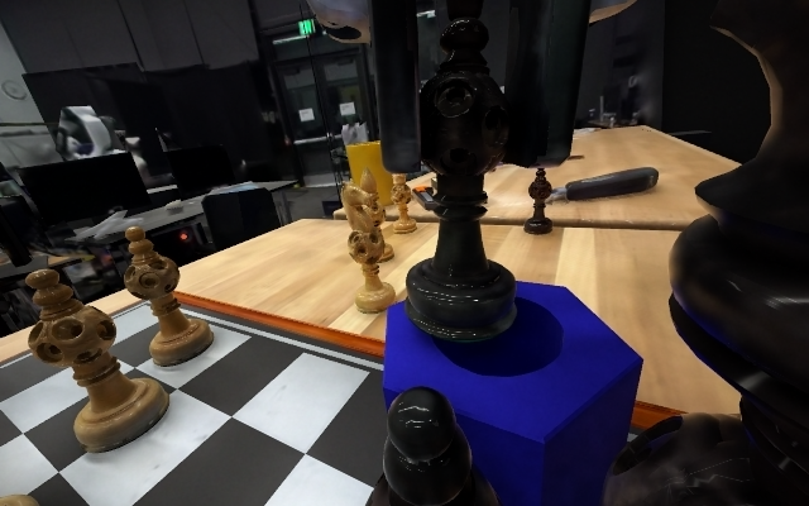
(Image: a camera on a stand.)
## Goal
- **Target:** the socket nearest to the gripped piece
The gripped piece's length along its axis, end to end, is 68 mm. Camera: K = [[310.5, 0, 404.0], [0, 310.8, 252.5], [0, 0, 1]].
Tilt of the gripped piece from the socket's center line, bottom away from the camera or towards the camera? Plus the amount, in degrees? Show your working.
If it were straight, the gripped piece would be seen about 58° from end-on
It's seen about 61° from end-on
Its tail end leans 61 - 58 = 3° away from the camera, so its bottom points towards the camera
=> Towards, 3°

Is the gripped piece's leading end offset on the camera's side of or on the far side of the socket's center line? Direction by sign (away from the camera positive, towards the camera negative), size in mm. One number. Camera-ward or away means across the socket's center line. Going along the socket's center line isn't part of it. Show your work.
Bottom at x=456, y=308, socket at x=490, y=326
Gap along the axis ≈ 3.1 mm
Pushed straight in, it lands at x=457, y=318
Its miss has a component of 8.1 px away from the camera
Scale that way ≈ 2.3 px/mm
Offset = 8.1 / 2.3 = 3.5 mm
=> 3.5

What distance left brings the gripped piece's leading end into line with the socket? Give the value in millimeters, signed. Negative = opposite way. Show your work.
Bottom at x=456, y=308, socket at x=490, y=326
Gap along the axis ≈ 3.1 mm
Pushed straight in, it lands at x=457, y=318
Its miss has a component of 33.4 px left
Scale that way ≈ 4.02 px/mm
Offset = 33.4 / 4.02 = 8.3 mm
=> -8.3

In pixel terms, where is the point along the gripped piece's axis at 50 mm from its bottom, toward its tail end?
x=464, y=92

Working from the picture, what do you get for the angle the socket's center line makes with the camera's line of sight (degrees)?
55°
